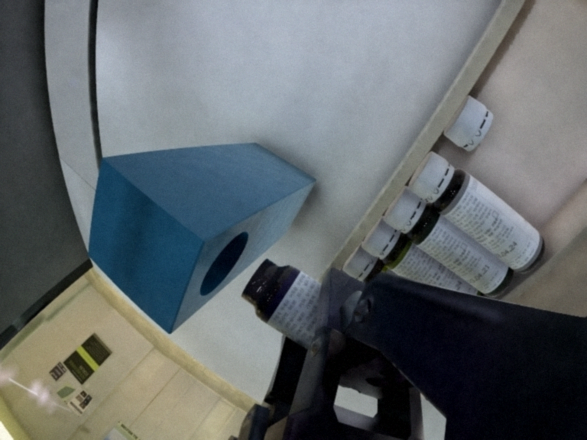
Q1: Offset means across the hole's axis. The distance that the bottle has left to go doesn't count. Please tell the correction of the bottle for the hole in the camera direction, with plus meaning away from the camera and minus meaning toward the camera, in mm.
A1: -10.0 mm
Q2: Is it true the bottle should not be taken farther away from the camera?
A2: Yes
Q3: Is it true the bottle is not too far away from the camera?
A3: No
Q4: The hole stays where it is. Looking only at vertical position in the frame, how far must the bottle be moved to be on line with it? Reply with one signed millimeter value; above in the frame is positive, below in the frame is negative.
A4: -2.3 mm
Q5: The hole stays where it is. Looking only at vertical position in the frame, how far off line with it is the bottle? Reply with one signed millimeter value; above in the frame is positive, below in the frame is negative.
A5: +2.3 mm
